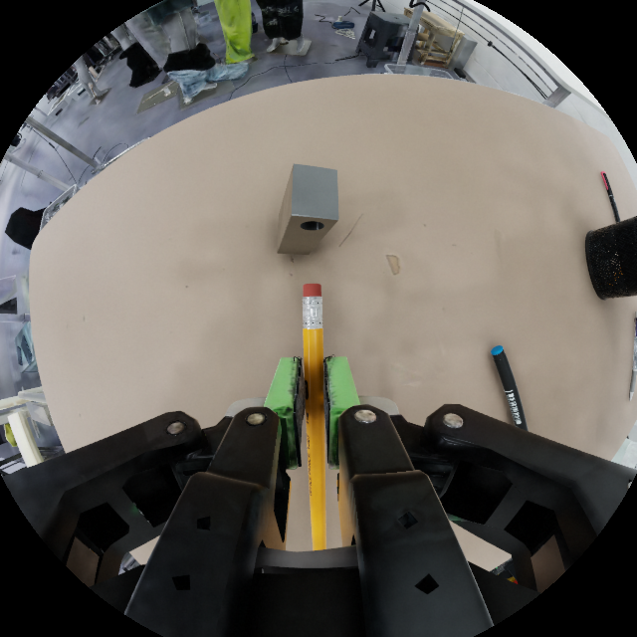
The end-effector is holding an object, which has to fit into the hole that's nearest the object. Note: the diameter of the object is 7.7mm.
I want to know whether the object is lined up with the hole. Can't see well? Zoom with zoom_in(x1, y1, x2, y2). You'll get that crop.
zoom_in(200, 170, 400, 370)
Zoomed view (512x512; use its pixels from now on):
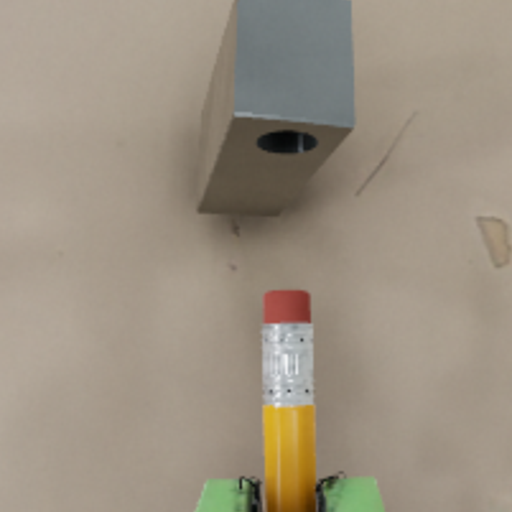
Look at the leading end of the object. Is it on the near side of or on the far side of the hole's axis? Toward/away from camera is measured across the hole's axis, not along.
near side
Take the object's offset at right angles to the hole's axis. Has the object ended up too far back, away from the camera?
No
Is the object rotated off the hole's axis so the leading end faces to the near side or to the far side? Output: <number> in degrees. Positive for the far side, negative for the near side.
-3
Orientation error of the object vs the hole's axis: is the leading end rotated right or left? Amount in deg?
left, 1°
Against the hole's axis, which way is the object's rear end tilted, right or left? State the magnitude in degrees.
right, 1°
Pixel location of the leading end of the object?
(286, 291)
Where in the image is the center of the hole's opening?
(286, 142)
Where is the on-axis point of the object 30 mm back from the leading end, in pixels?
(290, 493)
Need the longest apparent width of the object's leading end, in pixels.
47 px
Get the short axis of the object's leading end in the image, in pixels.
5 px
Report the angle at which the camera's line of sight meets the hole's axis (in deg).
67°
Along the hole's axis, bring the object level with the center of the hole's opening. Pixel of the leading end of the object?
(287, 135)
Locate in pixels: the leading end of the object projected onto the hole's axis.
(286, 295)
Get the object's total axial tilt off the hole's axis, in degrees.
3°
